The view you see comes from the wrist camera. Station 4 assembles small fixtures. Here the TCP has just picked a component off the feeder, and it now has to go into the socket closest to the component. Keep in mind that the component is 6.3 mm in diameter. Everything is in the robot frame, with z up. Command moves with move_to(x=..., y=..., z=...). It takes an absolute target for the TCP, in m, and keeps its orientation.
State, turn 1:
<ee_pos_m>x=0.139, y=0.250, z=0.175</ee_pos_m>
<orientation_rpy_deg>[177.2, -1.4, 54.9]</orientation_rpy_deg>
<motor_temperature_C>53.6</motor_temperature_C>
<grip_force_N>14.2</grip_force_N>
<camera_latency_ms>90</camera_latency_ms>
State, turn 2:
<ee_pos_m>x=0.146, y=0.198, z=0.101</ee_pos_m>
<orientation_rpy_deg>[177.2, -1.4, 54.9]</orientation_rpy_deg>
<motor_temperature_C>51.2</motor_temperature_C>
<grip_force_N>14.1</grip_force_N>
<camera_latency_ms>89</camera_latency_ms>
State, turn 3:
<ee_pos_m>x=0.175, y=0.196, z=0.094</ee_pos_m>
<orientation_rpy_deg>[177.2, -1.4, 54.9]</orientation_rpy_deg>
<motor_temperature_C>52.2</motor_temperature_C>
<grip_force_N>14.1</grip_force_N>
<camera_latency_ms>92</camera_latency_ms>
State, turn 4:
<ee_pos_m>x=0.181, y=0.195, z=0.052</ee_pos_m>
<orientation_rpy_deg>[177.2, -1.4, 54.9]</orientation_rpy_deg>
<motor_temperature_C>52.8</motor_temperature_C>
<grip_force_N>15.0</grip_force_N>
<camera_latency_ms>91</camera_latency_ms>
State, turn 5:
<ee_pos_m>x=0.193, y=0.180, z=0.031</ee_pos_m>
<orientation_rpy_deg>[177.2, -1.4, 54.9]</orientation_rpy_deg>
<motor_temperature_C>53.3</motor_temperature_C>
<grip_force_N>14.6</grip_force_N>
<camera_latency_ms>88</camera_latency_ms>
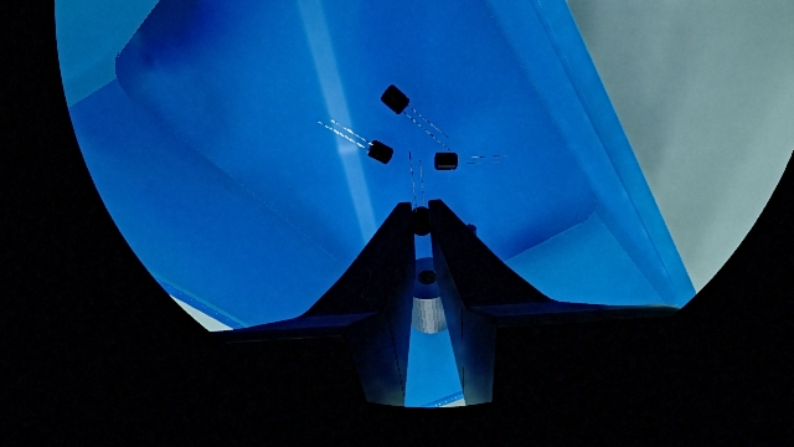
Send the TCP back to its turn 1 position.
move_to(x=0.139, y=0.250, z=0.175)
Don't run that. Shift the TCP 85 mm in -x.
move_to(x=0.108, y=0.180, z=0.031)
